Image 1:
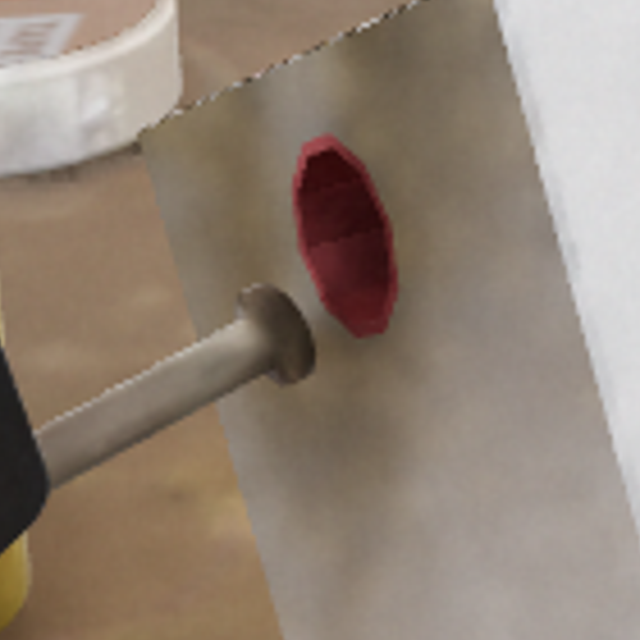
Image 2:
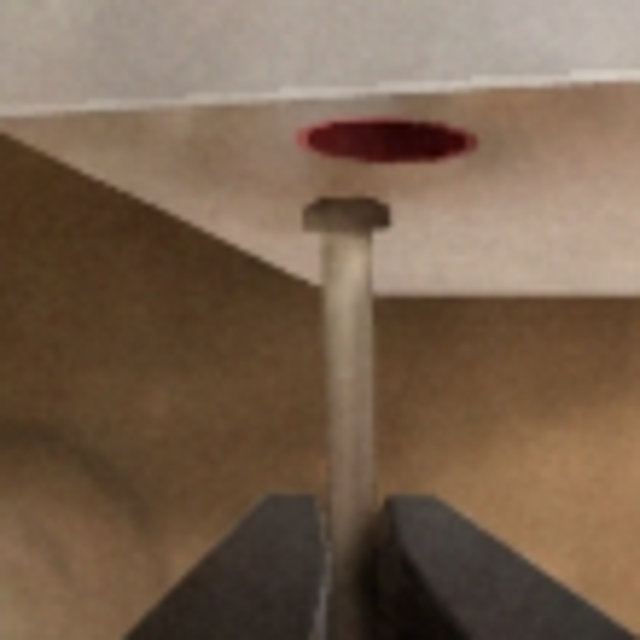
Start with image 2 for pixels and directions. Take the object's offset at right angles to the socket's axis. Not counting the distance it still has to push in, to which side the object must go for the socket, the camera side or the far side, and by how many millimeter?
To the camera side, 5.5 mm.
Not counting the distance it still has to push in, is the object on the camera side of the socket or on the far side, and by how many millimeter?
On the far side, 5.5 mm.
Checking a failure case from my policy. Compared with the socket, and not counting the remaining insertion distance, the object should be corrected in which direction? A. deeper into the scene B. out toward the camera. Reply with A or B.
B
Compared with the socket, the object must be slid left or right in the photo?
Right
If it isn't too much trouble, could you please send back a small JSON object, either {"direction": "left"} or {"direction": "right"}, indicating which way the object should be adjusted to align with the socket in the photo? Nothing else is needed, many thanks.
{"direction": "right"}
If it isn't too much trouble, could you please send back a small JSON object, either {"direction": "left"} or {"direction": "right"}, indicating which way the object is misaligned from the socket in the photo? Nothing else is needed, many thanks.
{"direction": "left"}
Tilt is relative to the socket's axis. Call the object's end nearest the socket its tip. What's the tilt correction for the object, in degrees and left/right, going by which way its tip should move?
3° right
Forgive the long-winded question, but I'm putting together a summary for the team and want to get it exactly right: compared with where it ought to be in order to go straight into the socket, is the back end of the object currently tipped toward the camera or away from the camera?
Away
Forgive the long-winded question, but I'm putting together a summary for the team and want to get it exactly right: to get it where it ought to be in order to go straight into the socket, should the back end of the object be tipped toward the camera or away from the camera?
Toward
